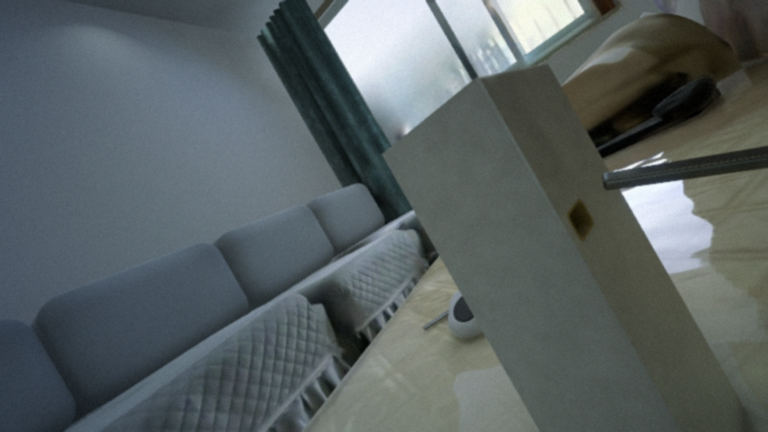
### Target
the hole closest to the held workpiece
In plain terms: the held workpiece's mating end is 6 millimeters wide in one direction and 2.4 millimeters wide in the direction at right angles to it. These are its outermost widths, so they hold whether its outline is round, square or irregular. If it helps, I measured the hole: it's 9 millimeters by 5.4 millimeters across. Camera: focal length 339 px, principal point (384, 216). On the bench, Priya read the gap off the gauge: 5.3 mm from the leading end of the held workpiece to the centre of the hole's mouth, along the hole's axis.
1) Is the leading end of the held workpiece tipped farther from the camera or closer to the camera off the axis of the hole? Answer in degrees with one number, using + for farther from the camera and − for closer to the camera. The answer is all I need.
-17
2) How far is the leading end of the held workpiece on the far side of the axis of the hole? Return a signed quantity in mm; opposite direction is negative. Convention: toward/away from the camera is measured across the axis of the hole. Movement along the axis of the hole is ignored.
3.8
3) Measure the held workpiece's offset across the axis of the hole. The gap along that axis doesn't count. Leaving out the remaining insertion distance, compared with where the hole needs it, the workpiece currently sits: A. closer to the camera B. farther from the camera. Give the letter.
B
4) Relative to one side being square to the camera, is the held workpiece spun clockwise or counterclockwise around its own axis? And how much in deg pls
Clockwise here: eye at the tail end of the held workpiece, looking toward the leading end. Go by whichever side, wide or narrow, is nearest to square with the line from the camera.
Counterclockwise, 17°
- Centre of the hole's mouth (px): (581, 219)
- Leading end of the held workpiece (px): (602, 182)
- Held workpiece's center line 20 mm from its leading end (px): (740, 160)
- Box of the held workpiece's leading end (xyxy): [601, 173, 604, 190]
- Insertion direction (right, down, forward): [-0.58, 0.33, 0.75]
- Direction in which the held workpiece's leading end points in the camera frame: [-0.83, 0.13, 0.55]
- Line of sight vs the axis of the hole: 69°
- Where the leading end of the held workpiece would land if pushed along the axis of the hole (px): (576, 192)
